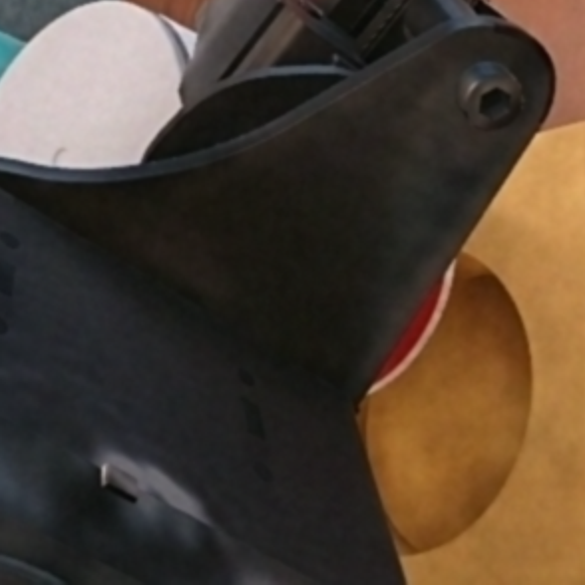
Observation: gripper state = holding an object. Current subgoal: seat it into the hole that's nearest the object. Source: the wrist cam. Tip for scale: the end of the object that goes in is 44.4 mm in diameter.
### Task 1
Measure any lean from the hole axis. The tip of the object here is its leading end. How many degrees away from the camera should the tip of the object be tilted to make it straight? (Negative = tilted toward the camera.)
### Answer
-4.7°
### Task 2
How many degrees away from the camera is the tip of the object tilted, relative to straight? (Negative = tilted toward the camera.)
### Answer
4.7°
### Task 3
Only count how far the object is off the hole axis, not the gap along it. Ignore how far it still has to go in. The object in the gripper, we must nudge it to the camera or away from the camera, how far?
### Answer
To the camera, 8.9 mm.
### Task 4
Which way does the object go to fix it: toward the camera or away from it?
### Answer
Toward the camera, 8.9 mm.
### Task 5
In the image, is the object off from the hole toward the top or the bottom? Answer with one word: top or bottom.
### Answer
top
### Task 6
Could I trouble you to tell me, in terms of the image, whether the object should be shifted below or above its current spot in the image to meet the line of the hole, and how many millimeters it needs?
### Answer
Below, 16.1 mm
